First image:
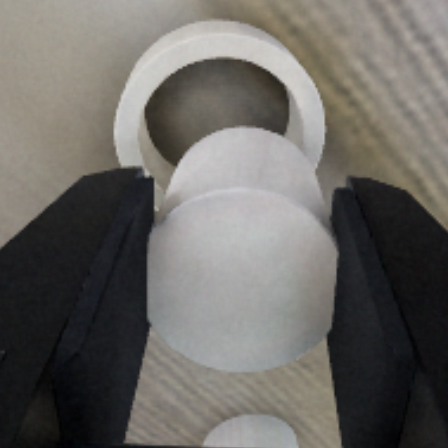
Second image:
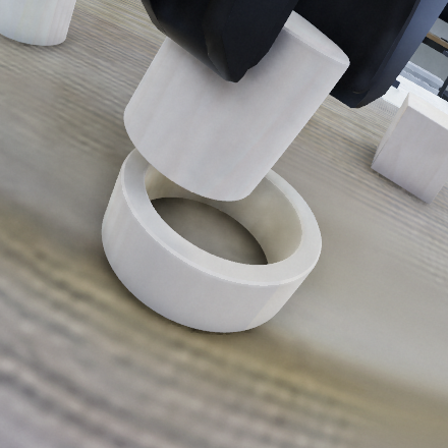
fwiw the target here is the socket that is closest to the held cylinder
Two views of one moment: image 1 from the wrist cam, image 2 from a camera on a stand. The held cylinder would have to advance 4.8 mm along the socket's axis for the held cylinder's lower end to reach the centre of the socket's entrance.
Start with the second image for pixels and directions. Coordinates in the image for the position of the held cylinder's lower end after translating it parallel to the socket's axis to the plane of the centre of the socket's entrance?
x=182, y=164

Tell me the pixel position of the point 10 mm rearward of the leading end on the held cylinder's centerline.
x=218, y=105

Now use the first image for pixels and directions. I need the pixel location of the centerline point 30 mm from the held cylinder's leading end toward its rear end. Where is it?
x=240, y=283

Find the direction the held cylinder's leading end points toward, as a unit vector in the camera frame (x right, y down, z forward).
[0.03, -0.28, 0.96]

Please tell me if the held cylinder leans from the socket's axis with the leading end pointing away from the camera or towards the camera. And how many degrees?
away, 7°

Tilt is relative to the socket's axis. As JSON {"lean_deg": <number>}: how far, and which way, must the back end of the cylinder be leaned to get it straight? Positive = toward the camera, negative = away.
{"lean_deg": -7}

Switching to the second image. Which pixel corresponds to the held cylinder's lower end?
x=191, y=145

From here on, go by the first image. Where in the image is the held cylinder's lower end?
x=244, y=198

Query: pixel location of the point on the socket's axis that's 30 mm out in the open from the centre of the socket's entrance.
x=235, y=221

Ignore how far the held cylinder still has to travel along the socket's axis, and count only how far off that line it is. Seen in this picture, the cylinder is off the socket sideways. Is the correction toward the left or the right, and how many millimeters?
Toward the left, 2.1 mm

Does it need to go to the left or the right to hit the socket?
left

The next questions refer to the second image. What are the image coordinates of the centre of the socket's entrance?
x=227, y=198

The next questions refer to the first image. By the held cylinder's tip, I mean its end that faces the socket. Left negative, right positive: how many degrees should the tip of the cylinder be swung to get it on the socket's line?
-6°

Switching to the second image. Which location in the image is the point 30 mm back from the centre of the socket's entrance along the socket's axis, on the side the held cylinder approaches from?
x=299, y=57

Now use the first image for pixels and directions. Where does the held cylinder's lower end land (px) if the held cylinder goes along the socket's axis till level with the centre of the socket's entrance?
x=242, y=186

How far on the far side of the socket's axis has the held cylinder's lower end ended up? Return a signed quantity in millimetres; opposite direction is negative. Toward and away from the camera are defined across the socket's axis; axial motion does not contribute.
11.2

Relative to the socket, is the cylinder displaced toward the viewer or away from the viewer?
Away from the viewer

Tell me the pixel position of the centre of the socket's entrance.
x=222, y=139
